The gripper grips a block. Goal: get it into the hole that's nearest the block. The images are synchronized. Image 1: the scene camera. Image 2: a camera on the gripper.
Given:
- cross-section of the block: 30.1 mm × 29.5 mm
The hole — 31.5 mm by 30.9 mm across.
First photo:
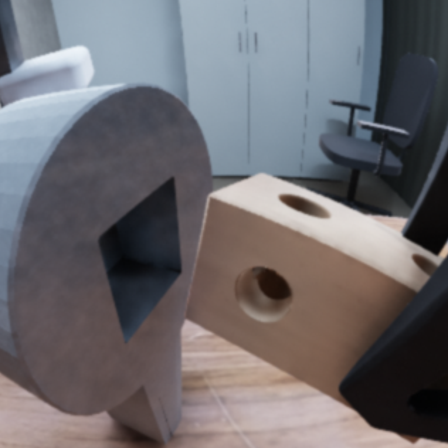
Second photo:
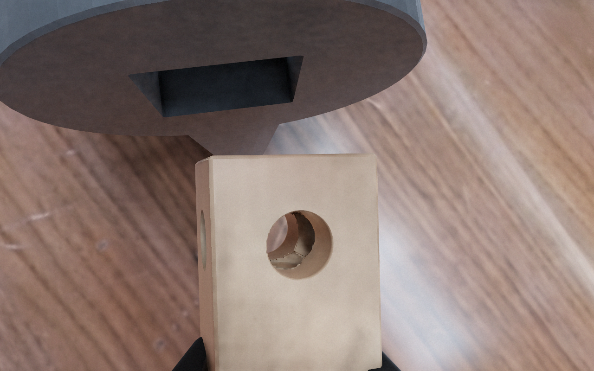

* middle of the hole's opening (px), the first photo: (149, 259)
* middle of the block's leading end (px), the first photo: (224, 240)
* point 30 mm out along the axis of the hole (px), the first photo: (269, 293)
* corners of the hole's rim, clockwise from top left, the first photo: (97, 238), (174, 175), (181, 272), (125, 344)
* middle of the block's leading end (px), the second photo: (276, 157)
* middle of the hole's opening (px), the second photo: (223, 90)
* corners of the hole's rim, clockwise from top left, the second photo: (126, 74), (304, 55), (292, 102), (163, 117)
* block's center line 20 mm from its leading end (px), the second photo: (279, 258)
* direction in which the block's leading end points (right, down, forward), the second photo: [-0.03, -1.00, -0.02]
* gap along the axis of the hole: 16 mm
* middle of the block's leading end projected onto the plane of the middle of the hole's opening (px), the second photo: (265, 79)
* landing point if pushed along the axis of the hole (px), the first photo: (165, 226)

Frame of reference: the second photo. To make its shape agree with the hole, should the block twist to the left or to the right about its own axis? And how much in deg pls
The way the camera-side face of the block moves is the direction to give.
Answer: 11° left

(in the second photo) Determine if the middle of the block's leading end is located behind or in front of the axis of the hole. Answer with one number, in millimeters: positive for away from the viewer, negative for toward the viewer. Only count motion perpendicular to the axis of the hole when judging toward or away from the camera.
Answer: -4

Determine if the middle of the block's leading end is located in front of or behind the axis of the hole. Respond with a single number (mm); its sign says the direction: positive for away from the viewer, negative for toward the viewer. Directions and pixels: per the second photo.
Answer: -4

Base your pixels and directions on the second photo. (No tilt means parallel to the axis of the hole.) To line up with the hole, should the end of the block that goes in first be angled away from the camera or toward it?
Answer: away

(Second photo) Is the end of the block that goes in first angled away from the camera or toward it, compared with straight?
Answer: toward

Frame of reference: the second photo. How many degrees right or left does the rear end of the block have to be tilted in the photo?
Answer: 6° right.

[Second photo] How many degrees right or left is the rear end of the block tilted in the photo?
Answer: 6° left.

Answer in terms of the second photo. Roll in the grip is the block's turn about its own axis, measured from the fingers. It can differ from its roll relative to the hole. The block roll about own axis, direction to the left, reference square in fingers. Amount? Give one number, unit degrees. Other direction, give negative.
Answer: -13

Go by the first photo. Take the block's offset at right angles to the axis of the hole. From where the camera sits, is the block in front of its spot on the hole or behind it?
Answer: behind
